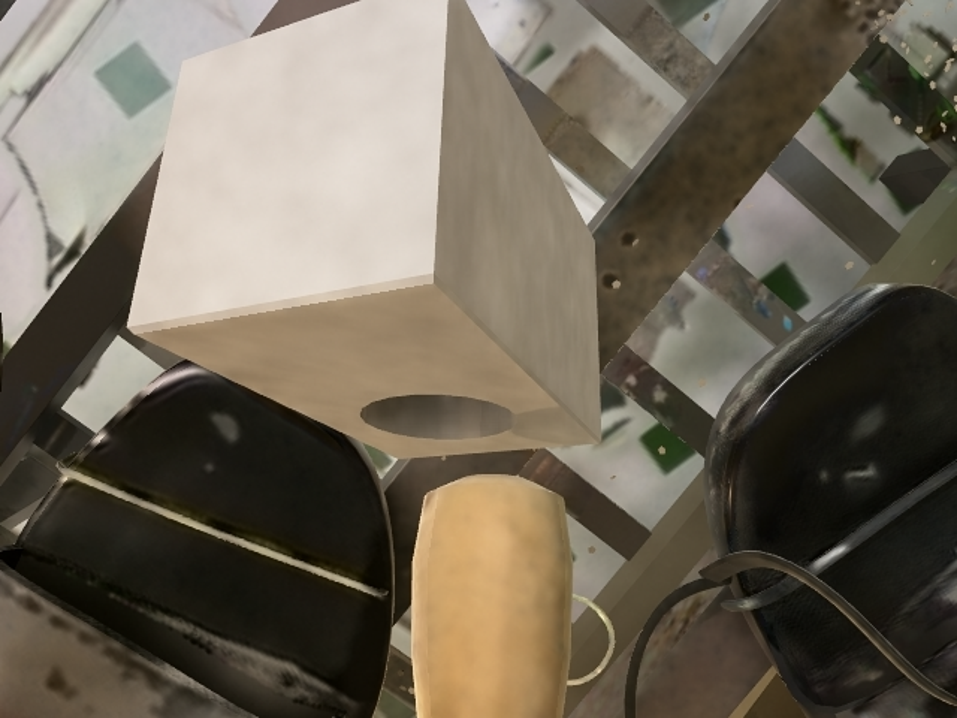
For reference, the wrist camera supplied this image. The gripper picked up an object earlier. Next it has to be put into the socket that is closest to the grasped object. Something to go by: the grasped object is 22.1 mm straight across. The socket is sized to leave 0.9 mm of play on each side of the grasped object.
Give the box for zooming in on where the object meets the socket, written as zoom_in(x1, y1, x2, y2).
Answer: zoom_in(230, 268, 680, 718)
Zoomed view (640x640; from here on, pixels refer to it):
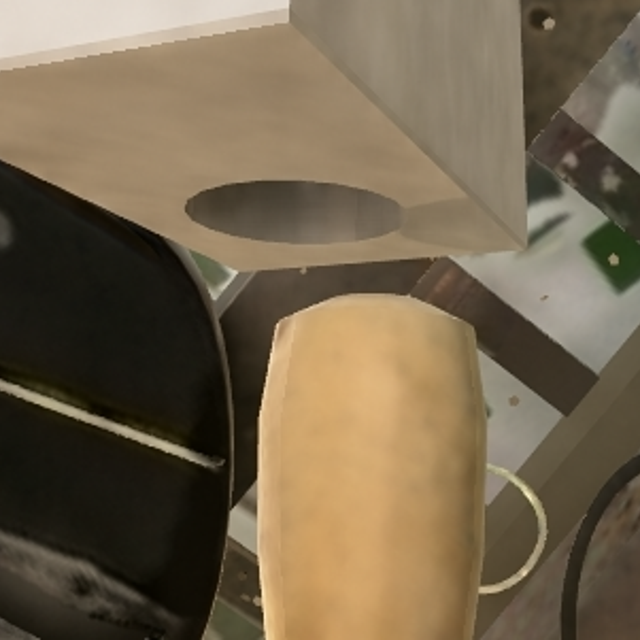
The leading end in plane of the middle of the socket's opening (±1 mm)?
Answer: no
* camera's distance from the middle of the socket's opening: 11.6 cm
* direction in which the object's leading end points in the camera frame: [0.03, -0.93, 0.36]
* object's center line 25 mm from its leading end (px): [370, 569]
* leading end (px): [375, 303]
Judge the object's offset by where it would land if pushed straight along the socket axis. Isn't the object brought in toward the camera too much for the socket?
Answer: Yes
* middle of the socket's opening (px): [296, 215]
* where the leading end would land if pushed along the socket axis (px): [377, 209]
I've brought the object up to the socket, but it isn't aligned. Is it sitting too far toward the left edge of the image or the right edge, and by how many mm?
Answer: The right edge, 9 mm
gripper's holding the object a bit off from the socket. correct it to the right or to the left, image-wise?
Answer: to the left
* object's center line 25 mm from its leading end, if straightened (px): [371, 569]
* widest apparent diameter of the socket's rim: 223 px
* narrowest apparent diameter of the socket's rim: 63 px
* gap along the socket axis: 1.0 cm
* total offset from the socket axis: 0.9 cm
